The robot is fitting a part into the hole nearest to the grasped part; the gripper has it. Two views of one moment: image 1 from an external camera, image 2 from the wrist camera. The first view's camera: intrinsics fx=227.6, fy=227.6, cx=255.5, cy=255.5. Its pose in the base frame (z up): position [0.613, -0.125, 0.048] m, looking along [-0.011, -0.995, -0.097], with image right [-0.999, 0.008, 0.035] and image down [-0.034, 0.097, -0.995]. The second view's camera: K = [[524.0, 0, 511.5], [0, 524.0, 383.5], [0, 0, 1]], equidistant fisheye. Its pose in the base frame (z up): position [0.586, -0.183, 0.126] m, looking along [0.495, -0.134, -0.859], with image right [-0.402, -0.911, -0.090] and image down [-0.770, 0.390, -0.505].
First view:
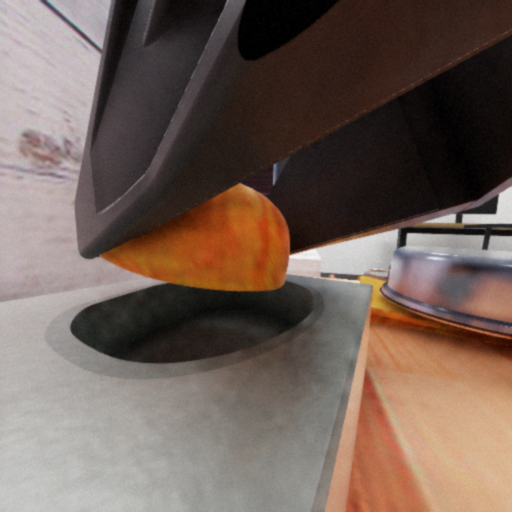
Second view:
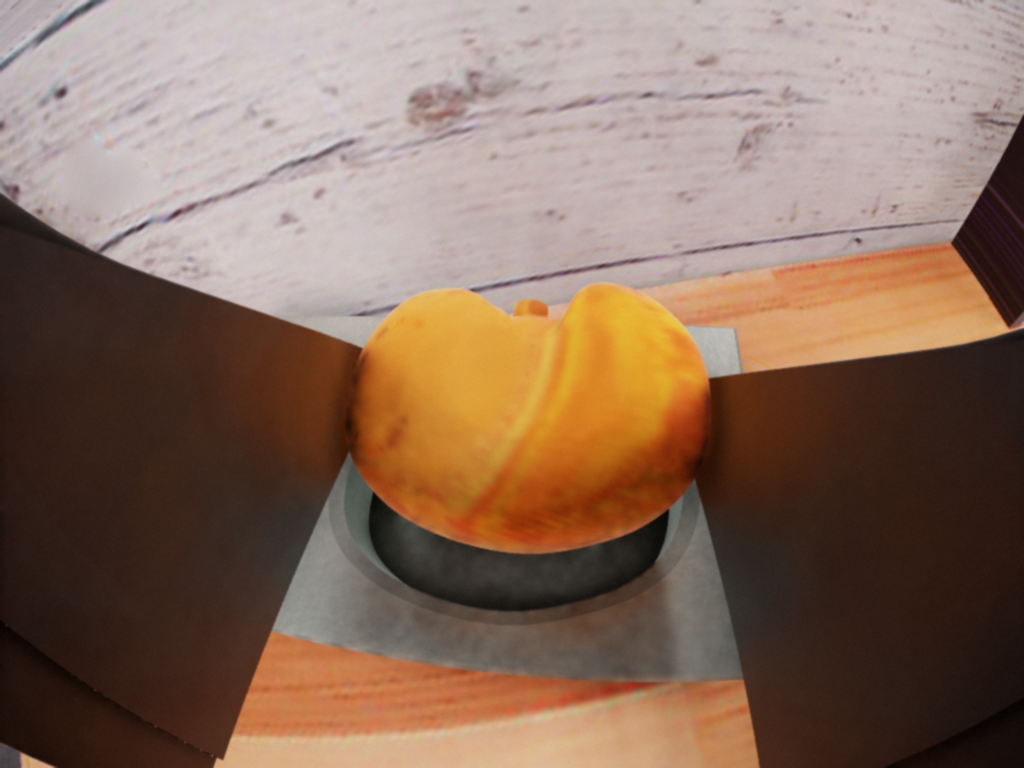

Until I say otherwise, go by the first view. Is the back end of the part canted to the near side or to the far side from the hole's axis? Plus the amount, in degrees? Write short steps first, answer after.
If it were straight, the part would be seen about 82° from end-on
It's seen about 79° from end-on
Its back end leans 82 - 79 = 3° to the near side, so its lower end points to the far side
Final answer: near side, 3 degrees
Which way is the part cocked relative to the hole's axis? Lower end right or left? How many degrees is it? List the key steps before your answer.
Lower end at (207, 262)
20 mm back along its center line: (225, 200)
If it were straight, that would be at (208, 197)
The difference has a component of 17.3 px right
At about 3.35 px/mm, that's 17.3 / 3.35 = 5.2 mm
Its back end leans asin(5.2 / 20) = 15° that way, so its lower end points left
Final answer: left, 15 degrees
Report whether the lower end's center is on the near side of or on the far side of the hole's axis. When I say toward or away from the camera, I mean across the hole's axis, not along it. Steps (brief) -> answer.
The first view: lower end at (207, 262), hole at (220, 296)
The second view: lower end at (528, 423), hole at (510, 478)
Let g be the gap along the axis, d the offset away from the first view's camera, and s the offset to the right in the first view
s ≈ -4.0 mm
In the first view it looks 10.4 mm out along the axis: 0.96 g + 0.27 d + 0.01 s = 10.4
In the second view it looks 5.9 mm across the axis (right is positive): 0.94 d + 0.33 s = 5.9
Solving: g = 8.7 mm, d = 7.7 mm
Final answer: far side
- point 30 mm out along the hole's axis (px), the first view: (222, 189)
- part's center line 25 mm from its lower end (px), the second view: (536, 386)
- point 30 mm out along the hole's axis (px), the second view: (491, 407)
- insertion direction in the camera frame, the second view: [0.09, 0.50, 0.86]
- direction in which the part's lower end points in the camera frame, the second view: [-0.02, 0.28, 0.96]
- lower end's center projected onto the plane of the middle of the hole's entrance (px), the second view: (531, 442)
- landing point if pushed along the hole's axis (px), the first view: (206, 290)
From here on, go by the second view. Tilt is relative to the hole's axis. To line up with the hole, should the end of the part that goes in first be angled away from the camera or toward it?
toward
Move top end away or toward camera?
away
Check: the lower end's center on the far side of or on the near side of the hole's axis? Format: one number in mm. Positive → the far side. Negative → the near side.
6.8
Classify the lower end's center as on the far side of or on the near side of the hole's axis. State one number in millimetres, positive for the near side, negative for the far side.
-6.8
